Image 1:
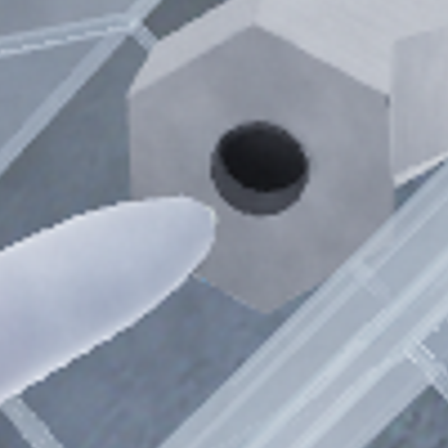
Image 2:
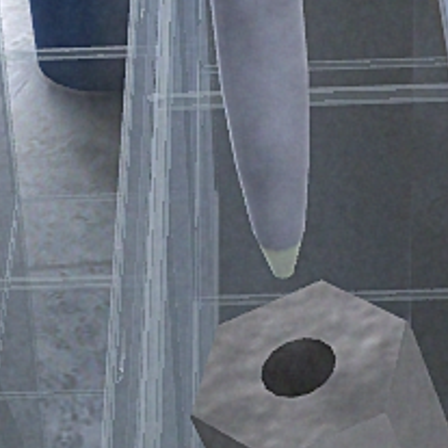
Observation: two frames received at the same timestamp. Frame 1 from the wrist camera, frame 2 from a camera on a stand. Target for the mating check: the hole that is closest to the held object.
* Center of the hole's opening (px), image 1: (259, 169)
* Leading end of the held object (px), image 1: (203, 218)
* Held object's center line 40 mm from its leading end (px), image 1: (58, 292)
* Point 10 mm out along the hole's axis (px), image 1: (253, 192)
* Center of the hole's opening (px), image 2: (298, 367)
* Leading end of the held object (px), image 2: (283, 271)
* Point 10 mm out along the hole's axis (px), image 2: (276, 317)
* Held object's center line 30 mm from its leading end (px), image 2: (265, 79)
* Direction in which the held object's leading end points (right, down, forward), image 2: [0.11, 0.78, 0.62]
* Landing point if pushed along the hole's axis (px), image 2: (311, 337)
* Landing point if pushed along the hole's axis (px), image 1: (213, 187)
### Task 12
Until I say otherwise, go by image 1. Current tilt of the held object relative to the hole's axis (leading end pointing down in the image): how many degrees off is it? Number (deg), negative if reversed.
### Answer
4
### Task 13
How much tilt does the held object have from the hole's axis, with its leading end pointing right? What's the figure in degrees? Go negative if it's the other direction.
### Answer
13
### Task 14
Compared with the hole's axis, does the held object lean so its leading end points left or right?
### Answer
Right
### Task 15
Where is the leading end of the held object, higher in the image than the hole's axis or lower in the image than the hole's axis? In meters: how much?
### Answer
Lower, 0.002 m
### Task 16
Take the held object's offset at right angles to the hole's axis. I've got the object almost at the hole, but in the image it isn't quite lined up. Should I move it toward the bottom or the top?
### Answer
top
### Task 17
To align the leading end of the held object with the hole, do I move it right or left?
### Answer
Right
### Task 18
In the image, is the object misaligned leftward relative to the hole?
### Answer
Yes
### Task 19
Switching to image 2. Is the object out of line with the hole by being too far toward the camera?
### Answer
No
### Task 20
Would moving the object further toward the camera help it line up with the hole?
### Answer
Yes
